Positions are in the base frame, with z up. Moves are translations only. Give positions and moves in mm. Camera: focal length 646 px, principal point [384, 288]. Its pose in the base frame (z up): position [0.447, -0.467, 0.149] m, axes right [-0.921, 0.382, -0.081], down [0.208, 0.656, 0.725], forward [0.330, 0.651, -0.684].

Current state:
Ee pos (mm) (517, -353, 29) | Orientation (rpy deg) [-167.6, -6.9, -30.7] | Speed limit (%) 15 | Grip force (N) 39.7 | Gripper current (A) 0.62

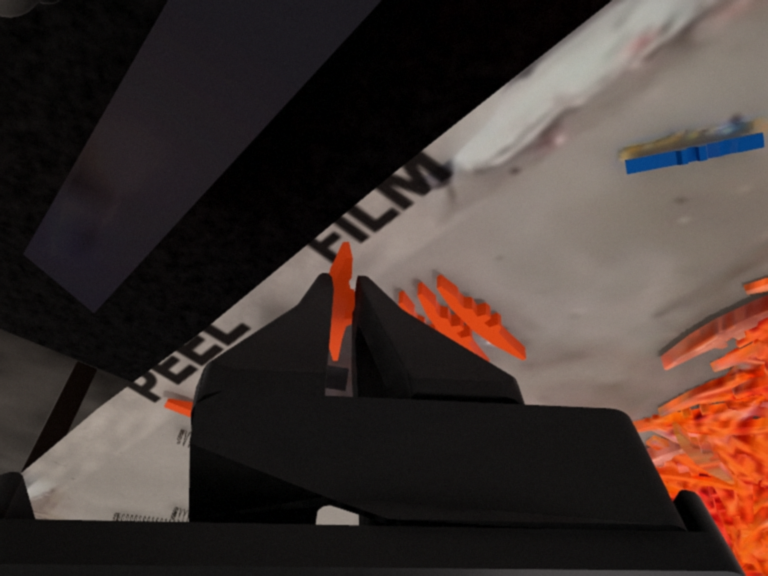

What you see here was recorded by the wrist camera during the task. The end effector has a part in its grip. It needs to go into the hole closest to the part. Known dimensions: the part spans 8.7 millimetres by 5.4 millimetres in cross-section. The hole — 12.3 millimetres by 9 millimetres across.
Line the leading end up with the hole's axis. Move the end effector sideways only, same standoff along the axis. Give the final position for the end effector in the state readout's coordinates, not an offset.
(517, -353, 27)
